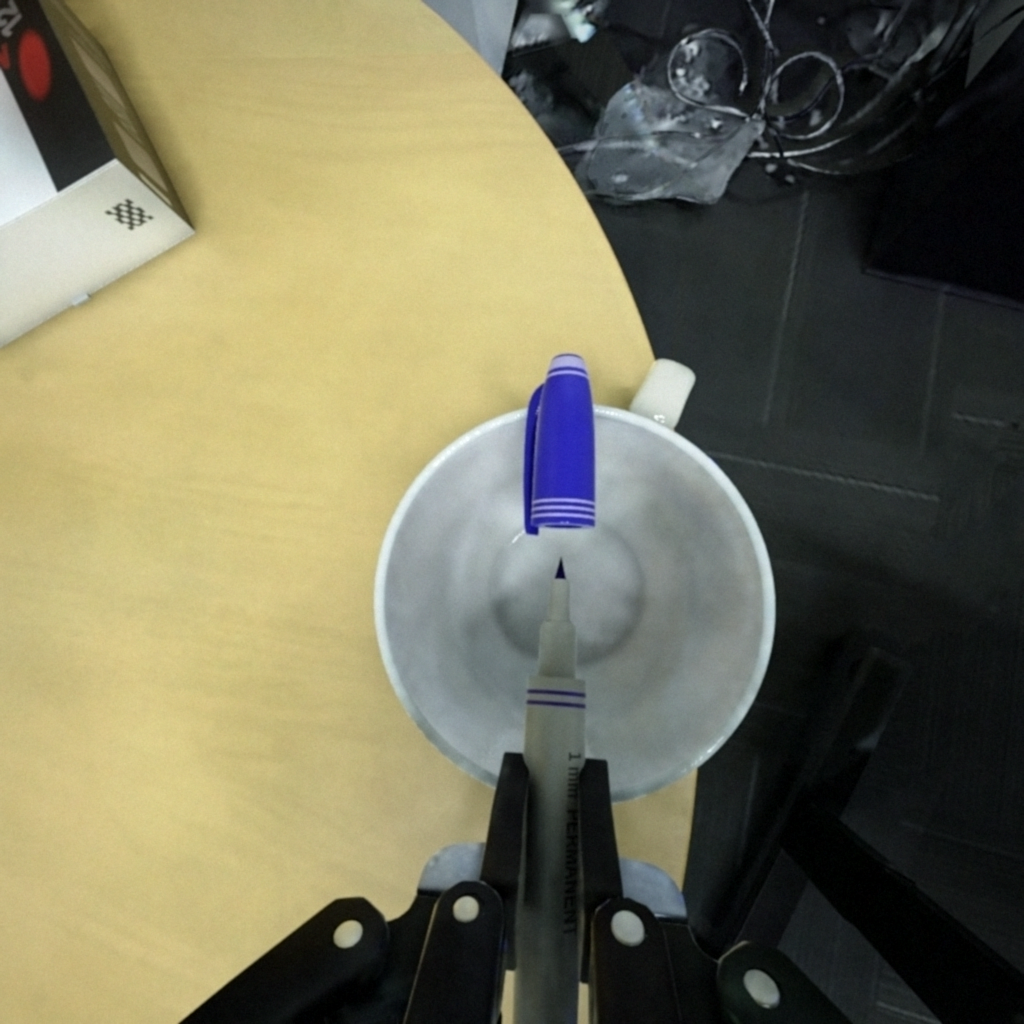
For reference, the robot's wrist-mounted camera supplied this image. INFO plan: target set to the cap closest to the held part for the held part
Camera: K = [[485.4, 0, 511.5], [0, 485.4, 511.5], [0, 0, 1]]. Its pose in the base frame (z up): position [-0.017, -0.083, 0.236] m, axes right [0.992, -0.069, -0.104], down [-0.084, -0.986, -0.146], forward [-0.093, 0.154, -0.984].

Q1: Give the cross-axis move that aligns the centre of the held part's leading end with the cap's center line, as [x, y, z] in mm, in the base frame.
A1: [0.3, -0.2, 6.3]

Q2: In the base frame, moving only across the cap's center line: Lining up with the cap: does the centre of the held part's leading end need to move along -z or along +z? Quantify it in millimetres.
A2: Hard to tell from this view: probably between 1.0 mm -z and 12.0 mm +z. A closer look or another angle would help.

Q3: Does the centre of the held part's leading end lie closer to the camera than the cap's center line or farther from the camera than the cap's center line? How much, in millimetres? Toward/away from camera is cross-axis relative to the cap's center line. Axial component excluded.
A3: Hard to tell from this view: somewhere between 4.0 mm closer and 9.0 mm farther. I'd look again from closer, or from another side.

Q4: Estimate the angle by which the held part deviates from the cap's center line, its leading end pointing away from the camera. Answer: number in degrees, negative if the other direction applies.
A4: 16

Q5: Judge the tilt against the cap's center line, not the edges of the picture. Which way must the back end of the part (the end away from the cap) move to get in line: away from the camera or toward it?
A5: Away from the camera

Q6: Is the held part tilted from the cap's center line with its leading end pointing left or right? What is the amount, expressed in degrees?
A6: 0°

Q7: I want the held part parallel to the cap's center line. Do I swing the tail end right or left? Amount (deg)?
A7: 0°

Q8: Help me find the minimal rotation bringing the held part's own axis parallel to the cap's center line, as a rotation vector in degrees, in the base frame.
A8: [15, -2, 0]

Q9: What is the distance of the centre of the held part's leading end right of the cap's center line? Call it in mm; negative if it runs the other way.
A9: -0.3
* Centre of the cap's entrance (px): (563, 526)
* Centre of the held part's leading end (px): (561, 555)
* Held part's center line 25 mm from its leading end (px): (558, 641)
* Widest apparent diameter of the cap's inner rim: 39 px
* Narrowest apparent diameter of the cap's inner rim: 4 px
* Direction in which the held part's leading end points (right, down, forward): [0.07, -0.92, 0.38]
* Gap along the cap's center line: 7.9 mm
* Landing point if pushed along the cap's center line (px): (561, 528)
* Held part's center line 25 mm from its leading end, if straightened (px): (559, 641)
